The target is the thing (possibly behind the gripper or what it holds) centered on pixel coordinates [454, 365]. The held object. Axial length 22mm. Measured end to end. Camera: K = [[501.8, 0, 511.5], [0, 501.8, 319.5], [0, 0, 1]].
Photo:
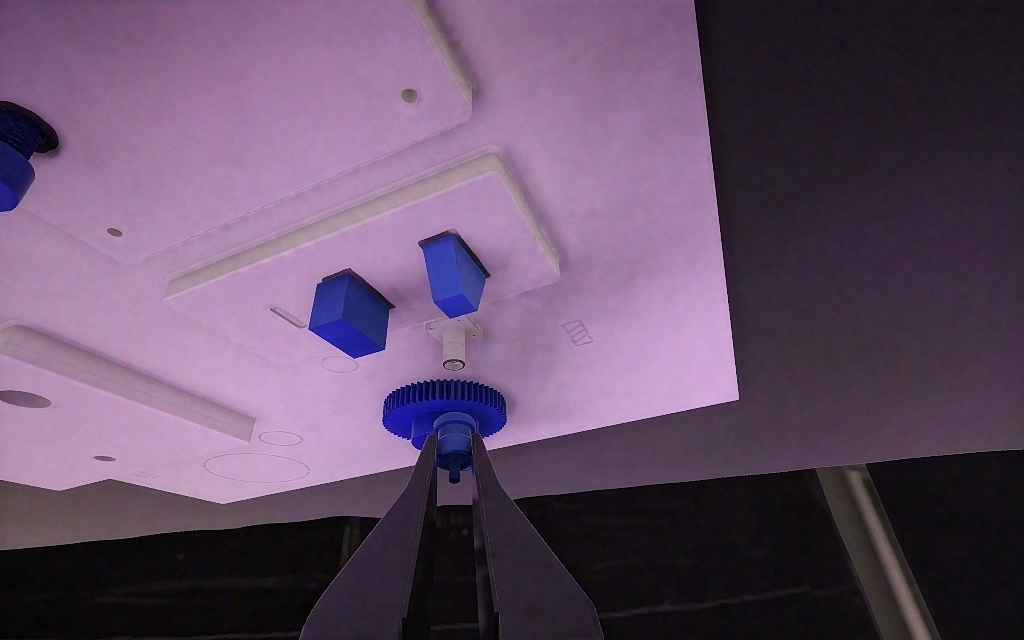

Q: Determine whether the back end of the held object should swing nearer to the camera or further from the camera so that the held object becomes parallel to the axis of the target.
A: further
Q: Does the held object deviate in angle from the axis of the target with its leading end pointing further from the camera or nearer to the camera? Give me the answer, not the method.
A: further
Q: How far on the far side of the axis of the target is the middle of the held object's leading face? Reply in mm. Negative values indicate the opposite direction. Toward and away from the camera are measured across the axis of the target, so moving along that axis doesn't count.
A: 3.6
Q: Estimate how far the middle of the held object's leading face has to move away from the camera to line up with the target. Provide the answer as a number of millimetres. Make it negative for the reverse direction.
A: -3.6
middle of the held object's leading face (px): (454, 423)
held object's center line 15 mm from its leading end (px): (454, 461)
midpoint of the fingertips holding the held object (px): (456, 447)
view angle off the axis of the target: 62 deg
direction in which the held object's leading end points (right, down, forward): [-0.08, -0.70, 0.71]
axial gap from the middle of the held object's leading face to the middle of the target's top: 21.3 mm
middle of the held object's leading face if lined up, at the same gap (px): (453, 419)
